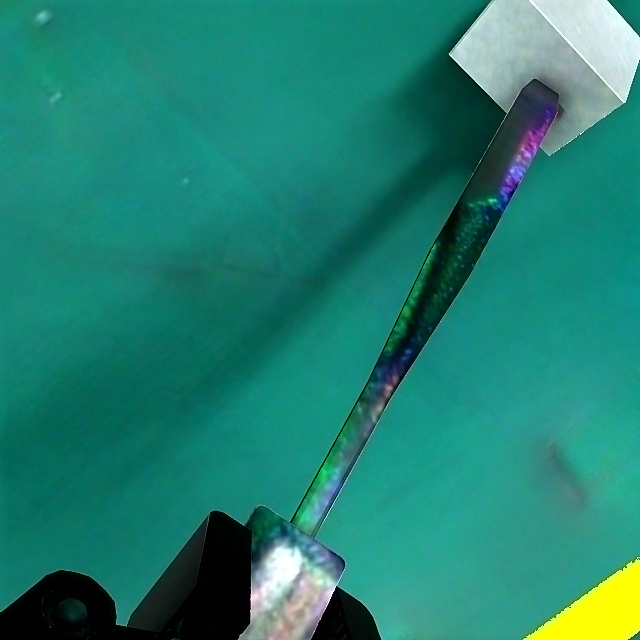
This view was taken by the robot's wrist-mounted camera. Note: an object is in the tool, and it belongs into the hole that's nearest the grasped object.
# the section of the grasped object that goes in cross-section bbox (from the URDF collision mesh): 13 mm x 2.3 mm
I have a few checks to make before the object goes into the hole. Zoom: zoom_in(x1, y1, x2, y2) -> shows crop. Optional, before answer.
zoom_in(420, 20, 610, 210)
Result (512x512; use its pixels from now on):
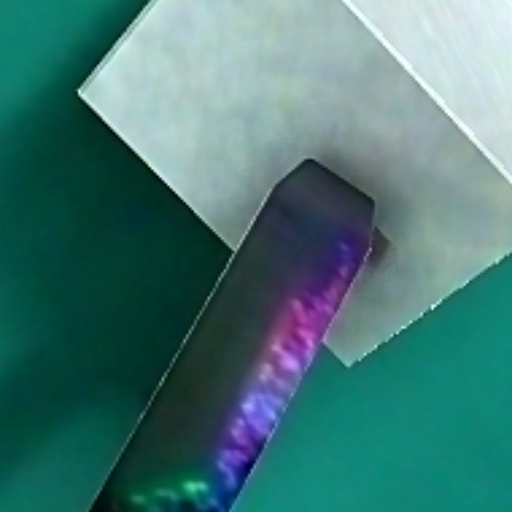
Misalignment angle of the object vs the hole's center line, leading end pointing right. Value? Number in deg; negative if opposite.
0
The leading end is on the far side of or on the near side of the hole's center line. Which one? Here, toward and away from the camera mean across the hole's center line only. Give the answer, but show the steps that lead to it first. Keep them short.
Leading end at (338, 185), hole at (343, 224)
Gap along the axis ≈ 1.1 mm
Pushed straight in, it lands at (340, 181)
Its miss has a component of 40.8 px to the near side
Scale that way ≈ 9.44 px/mm
Offset = 40.8 / 9.44 = 4.3 mm
=> Near side
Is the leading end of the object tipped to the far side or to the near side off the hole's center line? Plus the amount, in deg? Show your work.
If it were straight, the object would be seen about 25° from end-on
It's seen about 29° from end-on
Its tail end leans 29 - 25 = 4° to the far side, so its leading end points to the near side
=> Near side, 4°
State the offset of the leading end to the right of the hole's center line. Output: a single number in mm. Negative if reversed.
-2.6
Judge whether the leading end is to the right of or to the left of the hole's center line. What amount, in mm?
Left, 2.6 mm
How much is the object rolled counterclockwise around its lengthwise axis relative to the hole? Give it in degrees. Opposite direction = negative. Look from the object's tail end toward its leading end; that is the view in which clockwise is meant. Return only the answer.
10
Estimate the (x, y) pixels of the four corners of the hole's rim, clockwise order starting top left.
(283, 193), (315, 163), (404, 256), (369, 282)
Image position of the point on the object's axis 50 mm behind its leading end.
(190, 453)
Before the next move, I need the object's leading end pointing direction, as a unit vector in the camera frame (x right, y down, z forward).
[0.51, -0.75, 0.42]
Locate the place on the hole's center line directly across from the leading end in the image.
(341, 229)
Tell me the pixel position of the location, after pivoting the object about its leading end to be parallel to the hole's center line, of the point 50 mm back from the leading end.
(208, 428)
